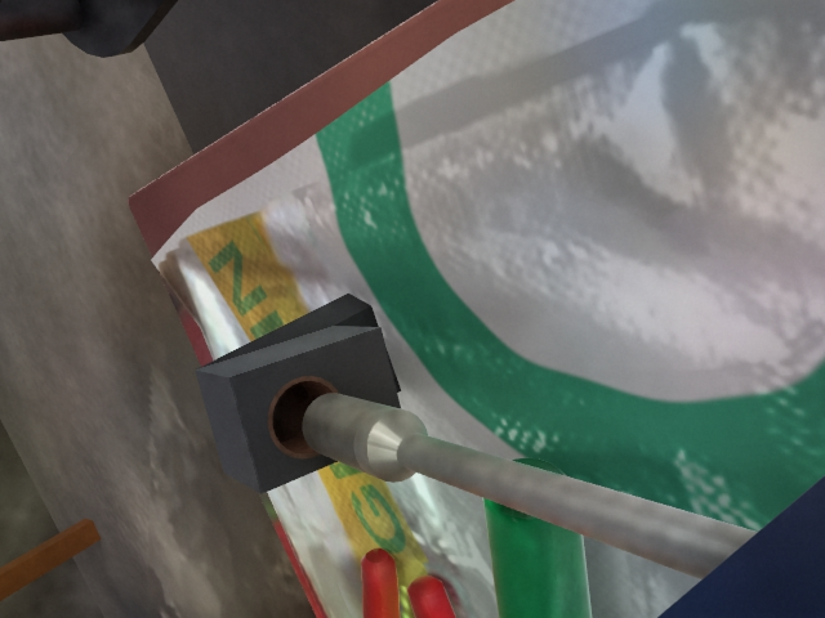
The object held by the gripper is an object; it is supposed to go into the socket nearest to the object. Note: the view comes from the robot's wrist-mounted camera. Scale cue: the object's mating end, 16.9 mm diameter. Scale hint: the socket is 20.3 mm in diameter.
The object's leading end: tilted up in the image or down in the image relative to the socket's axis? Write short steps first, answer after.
Leading end at (330, 423)
50 mm back along its center line: (428, 458)
If it were straight, that would be at (431, 452)
The difference has a component of 6.3 px down in the image
At about 4.77 px/mm, that's 6.3 / 4.77 = 1.3 mm
Its tail end leans asin(1.3 / 50) = 1° that way, so its leading end points up in the image
Answer: up
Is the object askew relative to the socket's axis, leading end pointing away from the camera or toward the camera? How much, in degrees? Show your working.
Leading end at (330, 423)
50 mm back along its center line: (428, 458)
If it were straight, that would be at (431, 452)
The difference has a component of 0.7 px toward the camera
At about 3.89 px/mm, that's 0.7 / 3.89 = 0.2 mm
Its tail end leans asin(0.2 / 50) = 0° that way
Answer: 0 deg
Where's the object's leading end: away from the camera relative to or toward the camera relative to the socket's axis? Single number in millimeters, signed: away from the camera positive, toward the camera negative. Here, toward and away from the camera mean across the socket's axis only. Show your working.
Leading end at (330, 423), socket at (307, 417)
Gap along the axis ≈ 9.0 mm
Pushed straight in, it lands at (316, 419)
Its miss has a component of 9.6 px away from the camera
Scale that way ≈ 3.26 px/mm
Offset = 9.6 / 3.26 = 2.9 mm
Answer: 2.9
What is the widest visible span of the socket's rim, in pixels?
75 px
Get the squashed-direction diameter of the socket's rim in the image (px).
66 px
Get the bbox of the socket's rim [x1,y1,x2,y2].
[272, 380, 340, 454]
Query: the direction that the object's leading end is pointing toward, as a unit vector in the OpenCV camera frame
[-0.51, -0.02, 0.86]
